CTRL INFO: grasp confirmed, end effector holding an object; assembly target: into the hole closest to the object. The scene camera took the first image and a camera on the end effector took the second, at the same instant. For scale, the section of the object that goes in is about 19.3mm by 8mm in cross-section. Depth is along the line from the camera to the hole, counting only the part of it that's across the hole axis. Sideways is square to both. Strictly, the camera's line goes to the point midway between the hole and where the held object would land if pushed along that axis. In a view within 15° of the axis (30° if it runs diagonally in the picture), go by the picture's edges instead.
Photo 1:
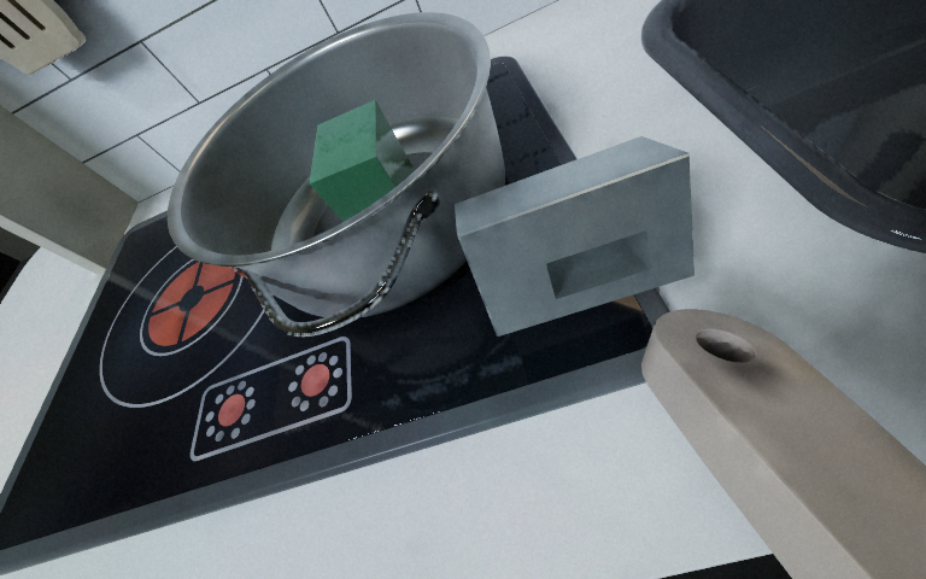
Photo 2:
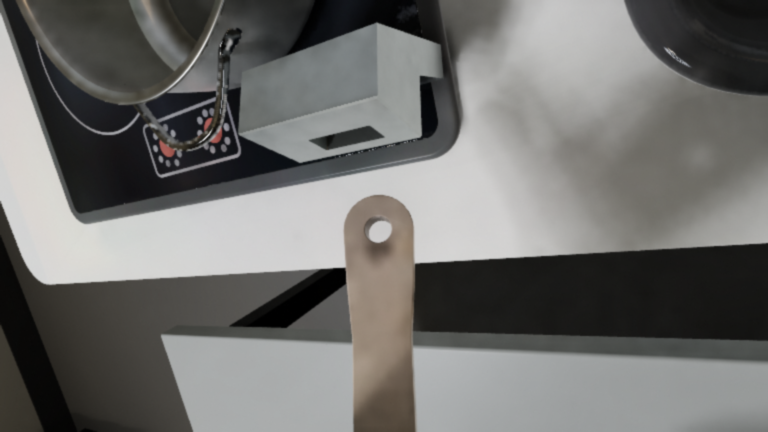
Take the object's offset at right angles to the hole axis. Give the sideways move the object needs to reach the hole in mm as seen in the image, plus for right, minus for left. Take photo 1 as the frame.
-4.2 mm

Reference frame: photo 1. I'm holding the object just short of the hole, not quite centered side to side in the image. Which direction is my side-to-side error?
Rightward.

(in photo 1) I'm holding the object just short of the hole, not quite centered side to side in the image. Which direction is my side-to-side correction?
Leftward.

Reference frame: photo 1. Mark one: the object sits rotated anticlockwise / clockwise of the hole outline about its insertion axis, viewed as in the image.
clockwise

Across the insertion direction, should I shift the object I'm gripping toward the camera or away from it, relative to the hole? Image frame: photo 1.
I should shift it toward the camera.

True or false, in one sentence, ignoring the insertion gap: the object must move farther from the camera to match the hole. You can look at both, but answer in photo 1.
False, it must not move farther from the camera.
